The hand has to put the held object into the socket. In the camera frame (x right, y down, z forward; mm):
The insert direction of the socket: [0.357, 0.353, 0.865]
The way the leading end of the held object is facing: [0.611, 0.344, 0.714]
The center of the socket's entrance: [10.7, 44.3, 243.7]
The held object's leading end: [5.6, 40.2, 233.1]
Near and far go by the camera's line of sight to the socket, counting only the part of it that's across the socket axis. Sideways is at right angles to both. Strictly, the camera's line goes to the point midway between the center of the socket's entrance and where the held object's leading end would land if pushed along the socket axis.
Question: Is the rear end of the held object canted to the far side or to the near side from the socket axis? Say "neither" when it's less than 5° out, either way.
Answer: far side
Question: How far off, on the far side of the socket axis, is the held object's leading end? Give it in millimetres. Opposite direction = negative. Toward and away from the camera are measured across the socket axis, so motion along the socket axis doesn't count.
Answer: +0.5
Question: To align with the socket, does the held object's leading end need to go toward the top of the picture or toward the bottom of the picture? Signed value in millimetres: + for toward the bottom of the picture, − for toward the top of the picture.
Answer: -0.7
